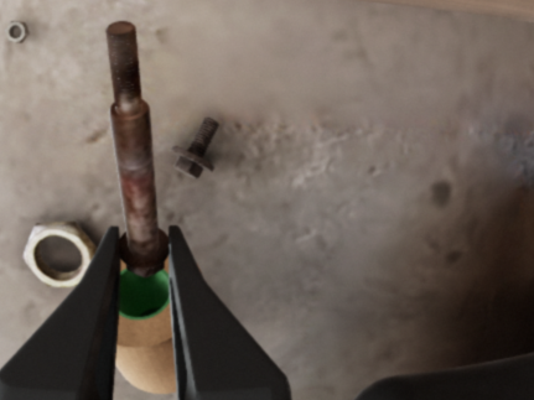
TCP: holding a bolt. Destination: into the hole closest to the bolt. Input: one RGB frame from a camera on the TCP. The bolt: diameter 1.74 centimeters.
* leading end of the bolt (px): (145, 261)
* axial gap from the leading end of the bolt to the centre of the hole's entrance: 21 mm
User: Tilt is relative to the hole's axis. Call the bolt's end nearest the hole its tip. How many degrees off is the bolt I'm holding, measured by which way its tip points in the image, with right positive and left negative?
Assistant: -7°
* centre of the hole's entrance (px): (140, 290)
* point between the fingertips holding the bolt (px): (144, 236)
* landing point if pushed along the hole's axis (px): (155, 289)
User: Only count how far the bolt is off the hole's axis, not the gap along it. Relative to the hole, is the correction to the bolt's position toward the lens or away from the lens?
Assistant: Away from the lens
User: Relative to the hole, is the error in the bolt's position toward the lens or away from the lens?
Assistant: Toward the lens
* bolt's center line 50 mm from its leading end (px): (134, 161)
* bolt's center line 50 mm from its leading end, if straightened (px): (111, 164)
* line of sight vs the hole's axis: 31 deg
